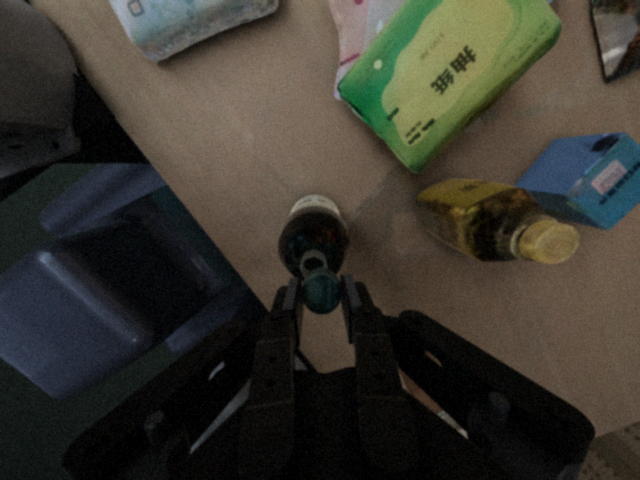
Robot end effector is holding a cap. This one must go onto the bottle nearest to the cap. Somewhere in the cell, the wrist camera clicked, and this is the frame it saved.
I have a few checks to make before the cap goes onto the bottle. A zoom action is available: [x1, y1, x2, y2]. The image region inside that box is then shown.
[250, 220, 350, 320]
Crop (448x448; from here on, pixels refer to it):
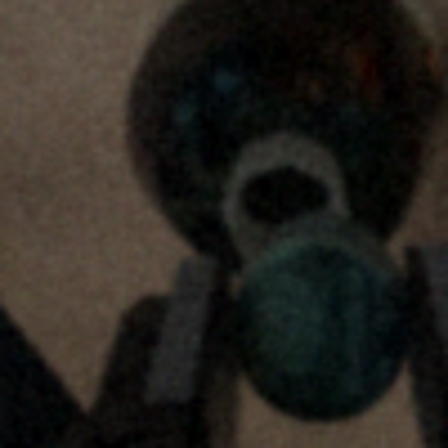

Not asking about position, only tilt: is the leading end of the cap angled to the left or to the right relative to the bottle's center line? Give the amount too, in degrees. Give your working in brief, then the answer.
Leading end at [320, 298]
10 mm back along its center line: [319, 320]
If it were straight, that would be at [321, 334]
The difference has a component of 1.9 px to the left
At about 7.61 px/mm, that's 1.9 / 7.61 = 0.2 mm
Its back end leans asin(0.2 / 10) = 1° that way, so its leading end points to the right
Answer: 1° right

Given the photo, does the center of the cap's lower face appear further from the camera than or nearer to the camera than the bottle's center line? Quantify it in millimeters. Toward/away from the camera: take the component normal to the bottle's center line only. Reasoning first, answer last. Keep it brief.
Leading end at [320, 298], bottle at [285, 214]
Gap along the axis ≈ 21.7 mm
Pushed straight on, it lands at [317, 233]
Its miss has a component of 18.7 px further from the camera
Scale that way ≈ 5.79 px/mm
Offset = 18.7 / 5.79 = 3.2 mm
Answer: 3.2 mm further

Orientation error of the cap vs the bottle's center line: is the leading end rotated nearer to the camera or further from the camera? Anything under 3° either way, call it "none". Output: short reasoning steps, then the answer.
Leading end at [320, 298]
10 mm back along its center line: [319, 320]
If it were straight, that would be at [321, 334]
The difference has a component of 13.5 px nearer to the camera
At about 6.77 px/mm, that's 13.5 / 6.77 = 2.0 mm
Its back end leans asin(2.0 / 10) = 12° that way, so its leading end points further from the camera
Answer: further
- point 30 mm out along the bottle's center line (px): [282, 306]
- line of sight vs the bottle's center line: 24°
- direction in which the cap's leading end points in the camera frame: [0.01, -0.10, 0.99]
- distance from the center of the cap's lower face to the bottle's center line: 6.1 mm
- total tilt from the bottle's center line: 12°
